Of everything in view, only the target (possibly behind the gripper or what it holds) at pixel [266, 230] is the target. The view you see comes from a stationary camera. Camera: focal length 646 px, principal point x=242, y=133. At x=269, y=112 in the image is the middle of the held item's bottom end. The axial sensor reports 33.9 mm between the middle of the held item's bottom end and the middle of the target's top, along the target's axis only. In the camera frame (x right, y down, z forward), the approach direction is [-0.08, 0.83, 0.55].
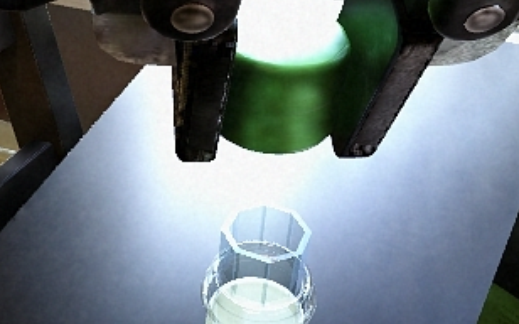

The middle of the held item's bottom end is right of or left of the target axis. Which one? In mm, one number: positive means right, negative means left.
-2
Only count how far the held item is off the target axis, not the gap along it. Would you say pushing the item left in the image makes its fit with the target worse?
Yes
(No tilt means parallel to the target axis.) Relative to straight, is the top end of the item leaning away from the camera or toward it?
It leans 5 degrees toward the camera.
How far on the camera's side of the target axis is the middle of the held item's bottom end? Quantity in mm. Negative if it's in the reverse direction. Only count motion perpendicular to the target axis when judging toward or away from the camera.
5
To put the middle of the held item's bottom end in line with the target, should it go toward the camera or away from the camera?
Away
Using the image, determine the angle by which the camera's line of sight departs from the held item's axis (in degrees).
53°
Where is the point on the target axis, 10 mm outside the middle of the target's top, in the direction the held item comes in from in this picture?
x=270, y=196
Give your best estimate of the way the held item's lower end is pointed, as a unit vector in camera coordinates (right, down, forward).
[-0.09, 0.77, 0.63]
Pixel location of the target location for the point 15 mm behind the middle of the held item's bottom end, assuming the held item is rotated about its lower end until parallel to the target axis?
x=278, y=41
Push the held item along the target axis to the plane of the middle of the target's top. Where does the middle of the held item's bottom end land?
x=254, y=244
